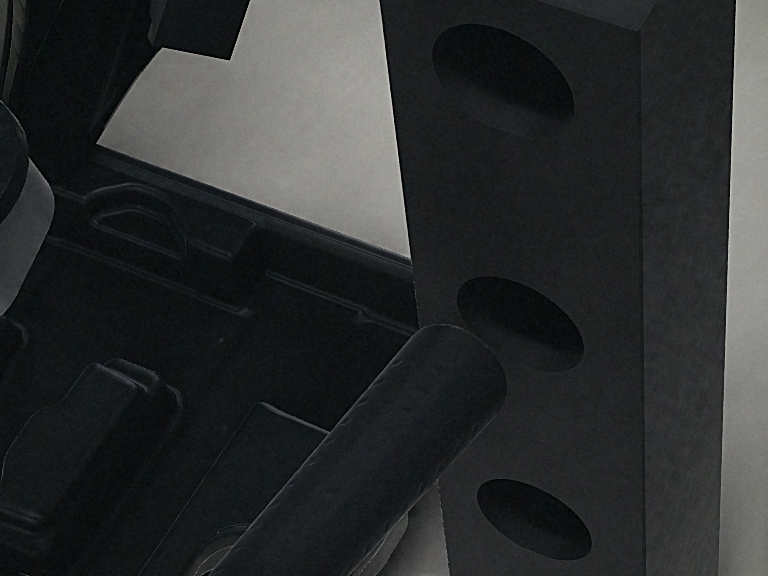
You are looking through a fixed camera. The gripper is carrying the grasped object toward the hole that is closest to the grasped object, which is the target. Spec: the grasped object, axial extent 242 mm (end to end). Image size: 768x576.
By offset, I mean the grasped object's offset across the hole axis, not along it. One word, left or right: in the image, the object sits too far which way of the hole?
left
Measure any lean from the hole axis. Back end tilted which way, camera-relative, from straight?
Toward the camera.
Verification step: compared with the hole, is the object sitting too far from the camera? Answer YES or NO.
YES
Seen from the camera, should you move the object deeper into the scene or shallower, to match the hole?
Shallower
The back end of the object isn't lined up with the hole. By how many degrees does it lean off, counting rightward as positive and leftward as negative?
-8°
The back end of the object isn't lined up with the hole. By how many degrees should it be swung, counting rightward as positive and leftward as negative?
+8°
